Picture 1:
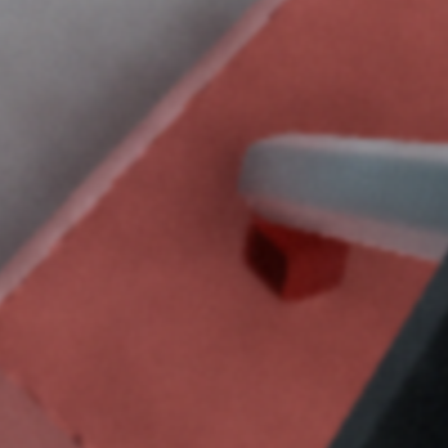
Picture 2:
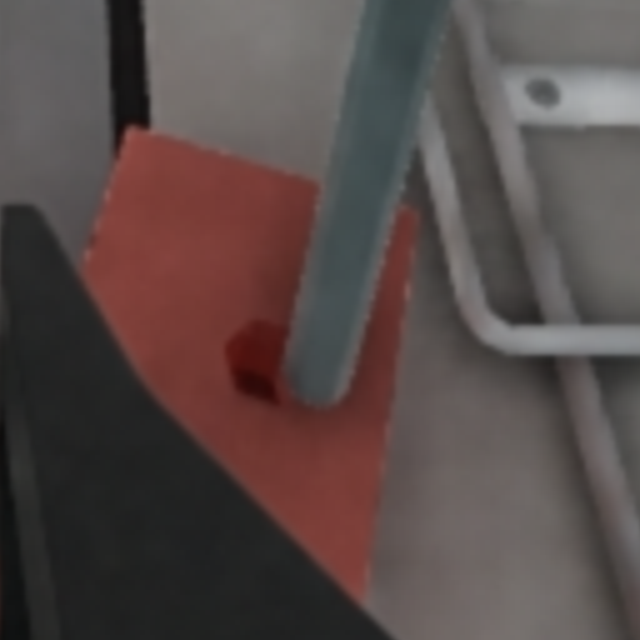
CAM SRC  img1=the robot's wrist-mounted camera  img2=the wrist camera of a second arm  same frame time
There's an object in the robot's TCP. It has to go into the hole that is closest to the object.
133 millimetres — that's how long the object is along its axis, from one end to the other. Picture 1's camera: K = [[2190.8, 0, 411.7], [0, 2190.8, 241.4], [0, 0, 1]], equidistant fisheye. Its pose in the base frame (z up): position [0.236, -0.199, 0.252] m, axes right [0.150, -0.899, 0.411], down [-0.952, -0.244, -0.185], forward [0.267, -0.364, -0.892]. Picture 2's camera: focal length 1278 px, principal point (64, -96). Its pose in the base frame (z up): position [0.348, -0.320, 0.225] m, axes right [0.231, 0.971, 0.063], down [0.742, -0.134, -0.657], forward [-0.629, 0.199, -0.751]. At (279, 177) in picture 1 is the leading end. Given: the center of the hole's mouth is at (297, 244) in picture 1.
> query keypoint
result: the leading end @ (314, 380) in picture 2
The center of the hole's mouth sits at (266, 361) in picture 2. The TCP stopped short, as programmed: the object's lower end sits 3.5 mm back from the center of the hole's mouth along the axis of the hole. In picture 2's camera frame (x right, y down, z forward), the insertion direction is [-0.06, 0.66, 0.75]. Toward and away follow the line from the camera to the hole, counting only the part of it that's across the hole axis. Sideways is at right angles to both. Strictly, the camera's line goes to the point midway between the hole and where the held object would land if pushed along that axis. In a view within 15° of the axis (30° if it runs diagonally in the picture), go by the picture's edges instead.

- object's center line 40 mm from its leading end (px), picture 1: (405, 196)
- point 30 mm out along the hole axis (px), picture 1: (425, 179)
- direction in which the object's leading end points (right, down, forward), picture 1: [-0.31, -0.07, 0.95]
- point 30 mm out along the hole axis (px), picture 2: (312, 261)
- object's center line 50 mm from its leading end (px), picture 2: (385, 90)
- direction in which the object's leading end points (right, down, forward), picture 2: [-0.05, 0.84, 0.54]
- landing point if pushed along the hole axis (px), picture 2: (308, 390)
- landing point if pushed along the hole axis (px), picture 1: (266, 185)

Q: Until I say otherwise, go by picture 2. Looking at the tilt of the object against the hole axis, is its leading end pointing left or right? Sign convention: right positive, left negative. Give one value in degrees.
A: 8.9

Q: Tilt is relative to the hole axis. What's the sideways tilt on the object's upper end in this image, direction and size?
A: Left, 8.9°

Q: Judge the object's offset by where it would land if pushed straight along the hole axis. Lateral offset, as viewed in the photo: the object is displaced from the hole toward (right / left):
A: Right

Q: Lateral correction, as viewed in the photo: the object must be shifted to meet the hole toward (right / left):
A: Left

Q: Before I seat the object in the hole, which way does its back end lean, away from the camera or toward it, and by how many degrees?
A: Away from the camera, by 13.4 degrees.

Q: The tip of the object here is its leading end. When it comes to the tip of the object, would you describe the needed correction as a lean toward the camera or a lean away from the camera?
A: Away
